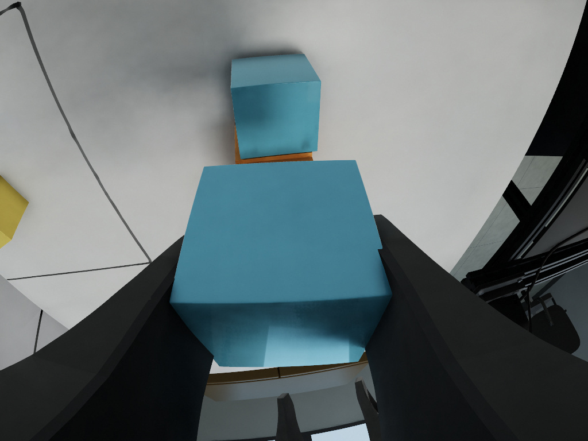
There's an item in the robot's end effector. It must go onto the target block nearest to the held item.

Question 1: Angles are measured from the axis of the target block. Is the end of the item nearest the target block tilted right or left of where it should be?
right
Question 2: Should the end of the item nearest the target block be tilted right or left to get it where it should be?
left
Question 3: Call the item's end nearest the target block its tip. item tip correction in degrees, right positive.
-6.4
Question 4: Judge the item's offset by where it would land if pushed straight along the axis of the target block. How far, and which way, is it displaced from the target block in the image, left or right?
5.2 mm left
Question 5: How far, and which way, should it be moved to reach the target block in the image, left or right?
5.2 mm right
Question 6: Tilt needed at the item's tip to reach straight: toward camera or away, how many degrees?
Toward, 3.8°
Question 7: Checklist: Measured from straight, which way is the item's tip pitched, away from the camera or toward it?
The tip is pitched 3.8° away from the camera.
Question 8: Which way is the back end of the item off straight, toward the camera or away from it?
Toward the camera, by 3.8°.
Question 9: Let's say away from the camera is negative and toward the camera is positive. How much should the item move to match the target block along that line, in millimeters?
-6.7 mm
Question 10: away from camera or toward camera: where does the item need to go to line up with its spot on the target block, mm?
away from camera, 6.7 mm
